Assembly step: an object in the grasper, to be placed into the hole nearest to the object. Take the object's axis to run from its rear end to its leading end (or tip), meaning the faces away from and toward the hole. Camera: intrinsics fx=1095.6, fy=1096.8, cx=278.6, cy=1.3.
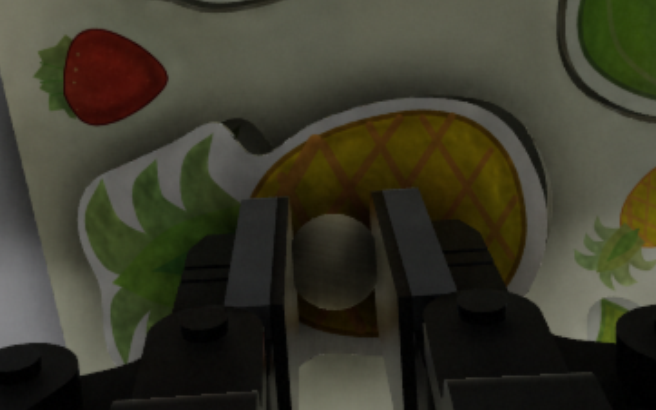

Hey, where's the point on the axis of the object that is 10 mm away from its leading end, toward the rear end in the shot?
(315, 242)
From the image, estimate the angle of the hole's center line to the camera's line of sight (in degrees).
22.9
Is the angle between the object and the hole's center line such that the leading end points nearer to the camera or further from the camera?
further
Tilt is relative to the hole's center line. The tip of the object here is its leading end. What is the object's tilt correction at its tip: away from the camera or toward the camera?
The tip needs 15.9° toward the camera.
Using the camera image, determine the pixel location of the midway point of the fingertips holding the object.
(335, 279)
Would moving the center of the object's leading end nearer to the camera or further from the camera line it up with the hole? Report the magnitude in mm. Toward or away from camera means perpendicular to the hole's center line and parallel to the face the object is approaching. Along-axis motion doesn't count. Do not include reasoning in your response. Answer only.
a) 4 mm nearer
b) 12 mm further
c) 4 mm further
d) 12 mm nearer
c
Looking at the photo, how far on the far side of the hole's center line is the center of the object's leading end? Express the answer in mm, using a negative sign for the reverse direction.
-4
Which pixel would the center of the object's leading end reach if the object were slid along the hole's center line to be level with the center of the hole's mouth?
(312, 211)
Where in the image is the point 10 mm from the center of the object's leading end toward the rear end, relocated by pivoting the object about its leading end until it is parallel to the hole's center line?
(318, 261)
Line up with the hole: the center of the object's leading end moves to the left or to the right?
right
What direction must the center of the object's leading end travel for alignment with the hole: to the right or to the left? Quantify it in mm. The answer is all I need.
3 mm right
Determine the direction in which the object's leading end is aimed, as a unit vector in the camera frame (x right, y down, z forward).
[0.03, 0.09, 1.00]
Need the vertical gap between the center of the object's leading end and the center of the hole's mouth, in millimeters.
9
